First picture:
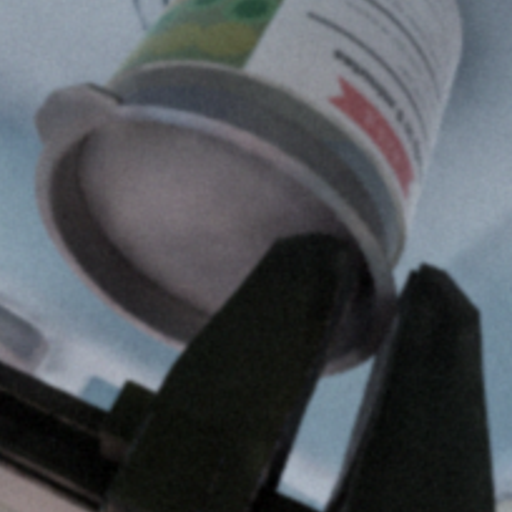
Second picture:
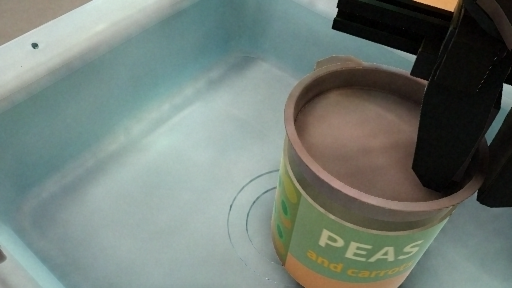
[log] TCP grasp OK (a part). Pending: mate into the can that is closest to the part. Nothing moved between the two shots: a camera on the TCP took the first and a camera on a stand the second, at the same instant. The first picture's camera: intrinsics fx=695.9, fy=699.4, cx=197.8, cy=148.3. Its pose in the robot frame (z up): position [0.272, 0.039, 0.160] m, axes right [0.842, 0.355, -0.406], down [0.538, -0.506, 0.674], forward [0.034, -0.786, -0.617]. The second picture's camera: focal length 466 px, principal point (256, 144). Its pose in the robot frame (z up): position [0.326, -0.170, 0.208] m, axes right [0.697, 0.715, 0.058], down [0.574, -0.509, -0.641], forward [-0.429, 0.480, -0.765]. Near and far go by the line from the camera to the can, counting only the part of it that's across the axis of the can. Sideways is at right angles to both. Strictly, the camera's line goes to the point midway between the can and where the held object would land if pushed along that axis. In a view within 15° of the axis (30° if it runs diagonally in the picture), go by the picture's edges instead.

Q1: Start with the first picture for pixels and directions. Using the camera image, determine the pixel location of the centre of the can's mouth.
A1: (234, 197)

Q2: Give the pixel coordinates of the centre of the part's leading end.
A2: (223, 219)

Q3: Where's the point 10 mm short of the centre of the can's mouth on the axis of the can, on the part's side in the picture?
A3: (212, 238)

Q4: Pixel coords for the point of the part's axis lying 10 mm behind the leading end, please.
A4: (202, 259)

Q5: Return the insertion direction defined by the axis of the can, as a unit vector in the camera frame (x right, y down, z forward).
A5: [0.41, -0.67, 0.62]

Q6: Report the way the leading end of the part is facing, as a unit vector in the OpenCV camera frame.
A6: [0.39, -0.63, 0.67]

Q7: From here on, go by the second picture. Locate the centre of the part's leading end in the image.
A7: (376, 147)

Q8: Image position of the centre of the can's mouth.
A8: (373, 154)

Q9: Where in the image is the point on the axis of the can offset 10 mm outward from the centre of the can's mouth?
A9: (381, 135)

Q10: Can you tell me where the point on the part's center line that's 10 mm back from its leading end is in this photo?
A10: (385, 126)

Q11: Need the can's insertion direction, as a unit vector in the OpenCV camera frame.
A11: [-0.06, 0.64, 0.77]

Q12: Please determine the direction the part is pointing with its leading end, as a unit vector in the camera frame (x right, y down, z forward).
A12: [-0.10, 0.68, 0.73]

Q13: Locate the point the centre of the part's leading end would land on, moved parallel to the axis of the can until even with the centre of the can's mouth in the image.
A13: (373, 156)

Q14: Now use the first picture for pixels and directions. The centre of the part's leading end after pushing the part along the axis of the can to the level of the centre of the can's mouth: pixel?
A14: (233, 200)

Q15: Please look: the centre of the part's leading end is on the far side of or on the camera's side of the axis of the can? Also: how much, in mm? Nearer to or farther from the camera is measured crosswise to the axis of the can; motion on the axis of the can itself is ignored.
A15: Far side, 0.8 mm

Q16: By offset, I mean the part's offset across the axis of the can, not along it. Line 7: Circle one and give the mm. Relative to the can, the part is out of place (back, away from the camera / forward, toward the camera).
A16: Back, away from the camera, 0.8 mm

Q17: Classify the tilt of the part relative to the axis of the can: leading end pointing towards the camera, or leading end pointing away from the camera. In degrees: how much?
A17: Away, 4 degrees

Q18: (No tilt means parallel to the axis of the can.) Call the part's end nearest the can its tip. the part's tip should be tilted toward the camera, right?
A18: yes
